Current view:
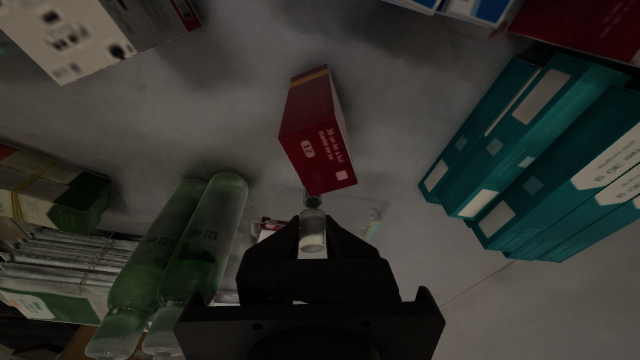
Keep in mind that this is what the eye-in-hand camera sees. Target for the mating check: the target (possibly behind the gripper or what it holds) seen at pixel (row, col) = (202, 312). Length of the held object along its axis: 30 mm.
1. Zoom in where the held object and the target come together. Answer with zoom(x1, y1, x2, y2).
zoom(260, 160, 360, 260)
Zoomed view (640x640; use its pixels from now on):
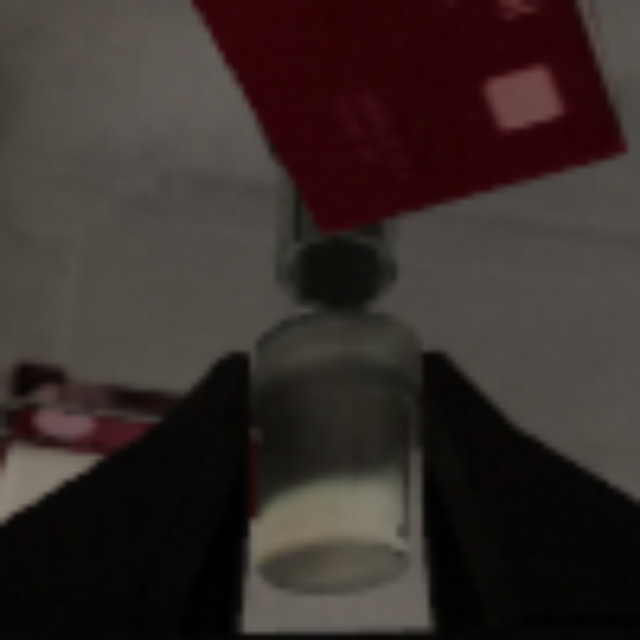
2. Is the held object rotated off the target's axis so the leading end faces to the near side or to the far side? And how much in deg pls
11.4° to the near side
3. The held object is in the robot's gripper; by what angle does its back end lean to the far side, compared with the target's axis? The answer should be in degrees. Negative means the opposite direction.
11.4
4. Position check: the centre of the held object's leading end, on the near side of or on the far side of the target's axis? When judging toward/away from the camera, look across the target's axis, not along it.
near side
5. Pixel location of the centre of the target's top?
[337, 273]
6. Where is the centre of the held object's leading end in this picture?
[337, 346]
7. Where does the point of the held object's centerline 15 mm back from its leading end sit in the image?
[335, 455]
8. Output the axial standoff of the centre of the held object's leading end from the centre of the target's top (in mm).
16
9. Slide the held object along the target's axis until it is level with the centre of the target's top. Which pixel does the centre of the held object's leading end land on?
[337, 259]
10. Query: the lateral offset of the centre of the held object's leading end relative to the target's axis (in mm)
3
